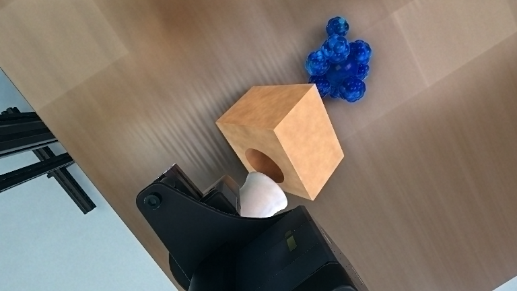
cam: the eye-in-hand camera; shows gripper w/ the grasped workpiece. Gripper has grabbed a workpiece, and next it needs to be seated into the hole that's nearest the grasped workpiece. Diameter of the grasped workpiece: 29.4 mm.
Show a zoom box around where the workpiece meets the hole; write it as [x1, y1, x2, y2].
[220, 120, 340, 240]
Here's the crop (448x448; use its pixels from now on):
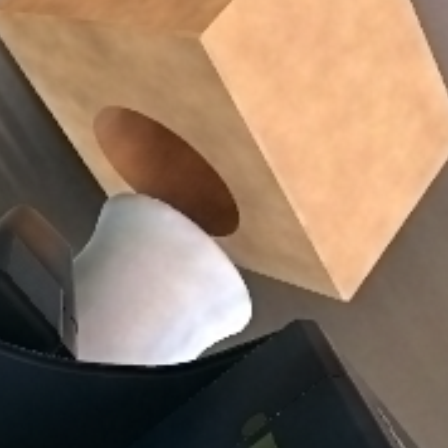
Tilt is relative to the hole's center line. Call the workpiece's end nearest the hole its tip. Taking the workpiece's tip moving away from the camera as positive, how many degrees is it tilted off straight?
5°
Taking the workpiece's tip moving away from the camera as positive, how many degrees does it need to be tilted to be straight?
-5°
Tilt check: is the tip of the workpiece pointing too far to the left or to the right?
right
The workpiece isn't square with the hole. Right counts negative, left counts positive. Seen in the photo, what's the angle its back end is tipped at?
3°
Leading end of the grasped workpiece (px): (176, 260)
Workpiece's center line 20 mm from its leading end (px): (96, 351)
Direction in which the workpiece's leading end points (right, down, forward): [0.62, -0.61, 0.50]
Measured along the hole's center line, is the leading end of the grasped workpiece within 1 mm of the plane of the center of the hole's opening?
No
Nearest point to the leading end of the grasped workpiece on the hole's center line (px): (126, 218)
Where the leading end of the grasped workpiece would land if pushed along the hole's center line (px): (213, 214)
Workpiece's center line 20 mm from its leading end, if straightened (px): (98, 357)
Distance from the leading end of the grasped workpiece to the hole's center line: 1.1 cm
